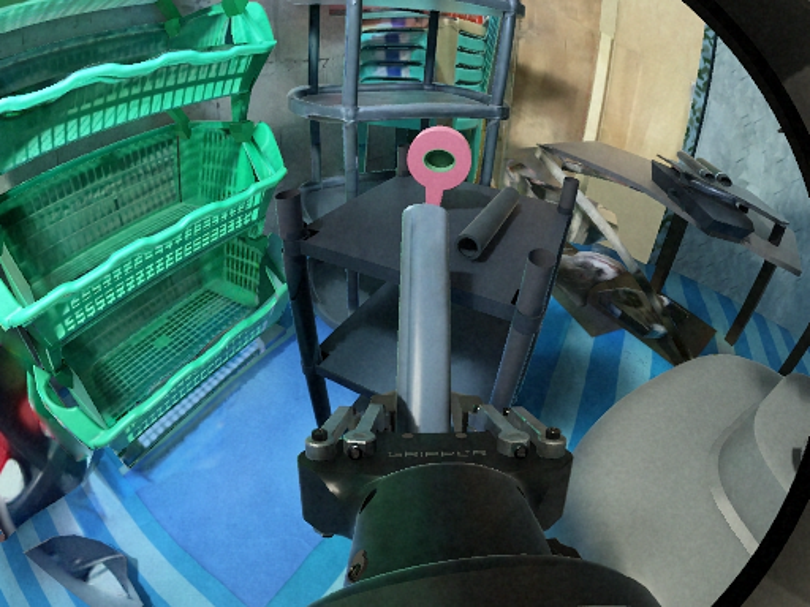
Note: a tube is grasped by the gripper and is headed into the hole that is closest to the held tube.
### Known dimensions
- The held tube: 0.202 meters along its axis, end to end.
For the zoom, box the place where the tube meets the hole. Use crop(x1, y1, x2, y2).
crop(260, 110, 570, 420)
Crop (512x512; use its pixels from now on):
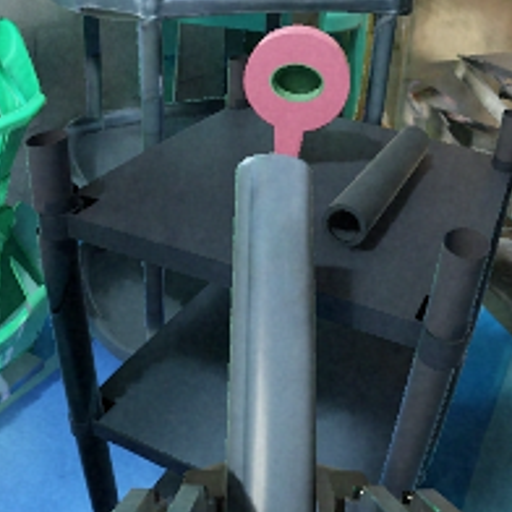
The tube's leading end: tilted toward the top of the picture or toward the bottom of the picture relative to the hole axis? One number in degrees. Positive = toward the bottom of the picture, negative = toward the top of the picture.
-29
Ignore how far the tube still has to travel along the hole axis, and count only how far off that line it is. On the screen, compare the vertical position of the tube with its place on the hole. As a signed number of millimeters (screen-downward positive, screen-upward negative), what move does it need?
+3.1 mm
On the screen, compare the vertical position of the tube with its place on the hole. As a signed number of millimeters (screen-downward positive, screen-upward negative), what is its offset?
-3.1 mm
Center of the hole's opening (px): (296, 82)
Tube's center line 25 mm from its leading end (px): (273, 216)
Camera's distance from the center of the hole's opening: 44.6 cm
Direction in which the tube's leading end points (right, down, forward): [0.03, -0.91, 0.41]
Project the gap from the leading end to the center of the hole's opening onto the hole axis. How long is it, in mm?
Can't tell exactly when looking along the axis: probably 132 to 178 mm. A look from the side would help.
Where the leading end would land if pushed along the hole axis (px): (297, 78)
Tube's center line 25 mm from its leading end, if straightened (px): (268, 193)
